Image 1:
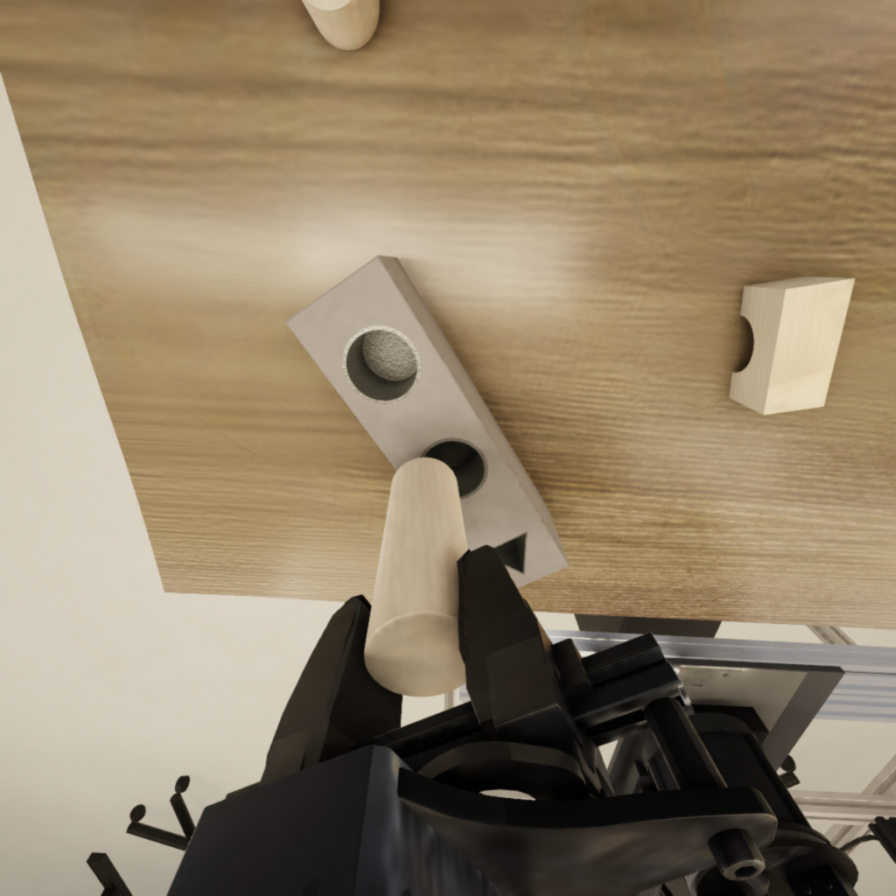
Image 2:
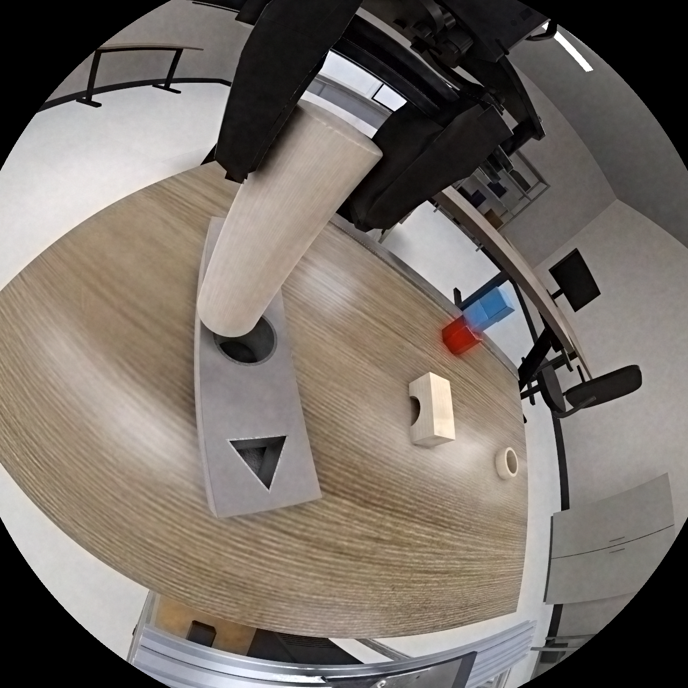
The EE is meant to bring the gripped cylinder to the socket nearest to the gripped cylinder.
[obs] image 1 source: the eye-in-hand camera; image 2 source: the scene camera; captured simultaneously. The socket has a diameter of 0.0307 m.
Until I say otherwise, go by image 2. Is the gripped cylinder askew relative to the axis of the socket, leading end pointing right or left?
Left

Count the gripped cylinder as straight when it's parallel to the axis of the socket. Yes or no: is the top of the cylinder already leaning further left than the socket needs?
no

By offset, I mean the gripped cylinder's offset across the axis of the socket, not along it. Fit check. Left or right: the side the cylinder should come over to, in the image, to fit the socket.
Right

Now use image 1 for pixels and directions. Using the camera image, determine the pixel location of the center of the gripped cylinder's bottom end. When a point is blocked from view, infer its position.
x=424, y=486

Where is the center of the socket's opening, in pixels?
x=452, y=470

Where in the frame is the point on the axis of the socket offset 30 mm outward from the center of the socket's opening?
x=452, y=504

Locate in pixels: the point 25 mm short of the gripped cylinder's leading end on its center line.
x=424, y=516

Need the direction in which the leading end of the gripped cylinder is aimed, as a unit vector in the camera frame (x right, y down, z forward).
[-0.06, -0.39, 0.92]

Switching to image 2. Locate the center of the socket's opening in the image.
x=246, y=335

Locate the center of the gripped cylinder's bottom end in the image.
x=227, y=309

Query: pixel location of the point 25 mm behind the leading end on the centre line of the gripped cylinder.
x=244, y=273

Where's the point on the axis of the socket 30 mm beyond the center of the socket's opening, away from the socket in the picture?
x=263, y=298

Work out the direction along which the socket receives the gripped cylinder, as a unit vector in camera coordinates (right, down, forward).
[-0.52, 0.48, 0.71]

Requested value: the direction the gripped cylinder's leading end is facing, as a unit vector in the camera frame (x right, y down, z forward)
[-0.58, 0.46, 0.67]

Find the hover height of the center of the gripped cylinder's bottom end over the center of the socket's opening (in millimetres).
13

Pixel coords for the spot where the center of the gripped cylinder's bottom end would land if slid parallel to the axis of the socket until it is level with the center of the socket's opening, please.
x=223, y=324

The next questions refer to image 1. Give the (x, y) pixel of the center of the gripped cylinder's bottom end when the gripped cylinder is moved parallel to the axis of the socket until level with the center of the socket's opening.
x=426, y=472
